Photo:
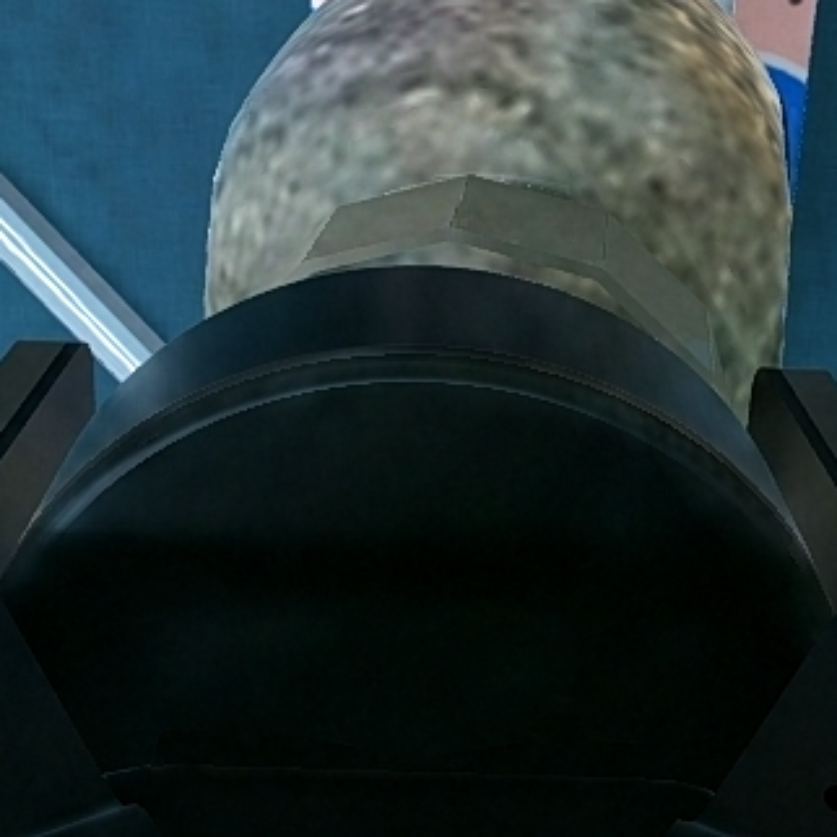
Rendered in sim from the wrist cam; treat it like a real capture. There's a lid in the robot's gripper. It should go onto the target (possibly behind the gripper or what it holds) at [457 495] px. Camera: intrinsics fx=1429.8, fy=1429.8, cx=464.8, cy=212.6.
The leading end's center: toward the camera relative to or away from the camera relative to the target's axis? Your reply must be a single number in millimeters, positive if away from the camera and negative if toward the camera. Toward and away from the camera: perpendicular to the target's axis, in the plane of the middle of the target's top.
-2.4

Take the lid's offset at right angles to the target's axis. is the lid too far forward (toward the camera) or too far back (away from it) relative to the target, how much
too far forward, 2.4 mm
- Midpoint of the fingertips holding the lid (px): (422, 433)
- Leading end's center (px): (416, 618)
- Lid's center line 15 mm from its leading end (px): (413, 728)

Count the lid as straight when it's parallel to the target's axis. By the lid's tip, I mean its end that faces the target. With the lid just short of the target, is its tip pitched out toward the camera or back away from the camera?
Back away from the camera

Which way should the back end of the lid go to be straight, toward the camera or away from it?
Away from the camera, by 4°.

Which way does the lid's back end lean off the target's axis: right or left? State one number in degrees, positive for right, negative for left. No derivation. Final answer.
7
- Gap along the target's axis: 25.3 mm
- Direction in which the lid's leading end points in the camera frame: [-0.02, -0.29, 0.96]
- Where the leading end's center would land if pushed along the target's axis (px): (453, 473)
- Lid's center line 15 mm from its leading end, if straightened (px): (387, 734)
